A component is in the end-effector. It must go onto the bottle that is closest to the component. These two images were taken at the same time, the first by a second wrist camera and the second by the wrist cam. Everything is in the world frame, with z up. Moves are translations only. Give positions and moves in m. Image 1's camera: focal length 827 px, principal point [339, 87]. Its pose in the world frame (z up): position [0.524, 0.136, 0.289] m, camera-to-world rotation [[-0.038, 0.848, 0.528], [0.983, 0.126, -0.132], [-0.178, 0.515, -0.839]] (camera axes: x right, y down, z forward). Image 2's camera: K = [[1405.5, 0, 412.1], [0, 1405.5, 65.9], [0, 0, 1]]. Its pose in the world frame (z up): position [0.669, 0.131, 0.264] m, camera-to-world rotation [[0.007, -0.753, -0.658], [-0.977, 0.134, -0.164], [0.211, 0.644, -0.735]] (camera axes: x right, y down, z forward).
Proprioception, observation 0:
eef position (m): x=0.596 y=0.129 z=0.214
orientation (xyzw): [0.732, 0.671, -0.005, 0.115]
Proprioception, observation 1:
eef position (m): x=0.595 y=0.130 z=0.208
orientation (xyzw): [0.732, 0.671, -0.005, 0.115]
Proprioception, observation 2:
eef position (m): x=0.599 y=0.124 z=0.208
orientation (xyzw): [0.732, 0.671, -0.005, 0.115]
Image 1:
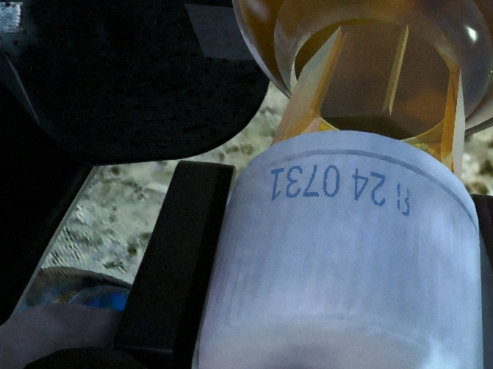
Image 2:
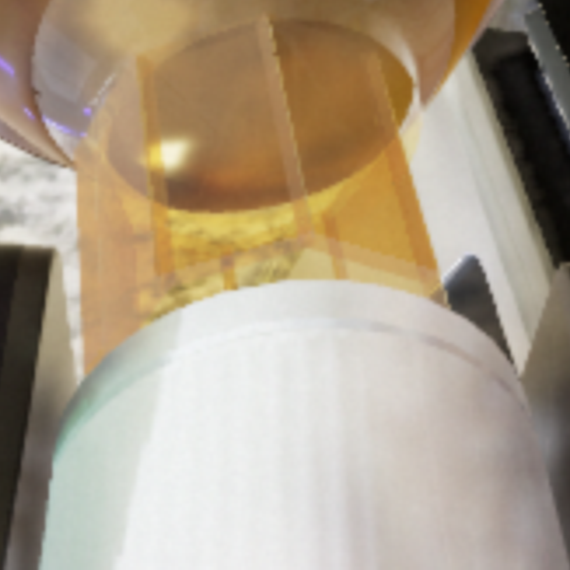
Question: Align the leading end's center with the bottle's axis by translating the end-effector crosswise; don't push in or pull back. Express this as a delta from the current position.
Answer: x=0.000 y=0.000 z=0.000
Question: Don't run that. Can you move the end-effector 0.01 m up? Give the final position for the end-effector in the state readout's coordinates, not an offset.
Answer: x=0.599 y=0.124 z=0.218
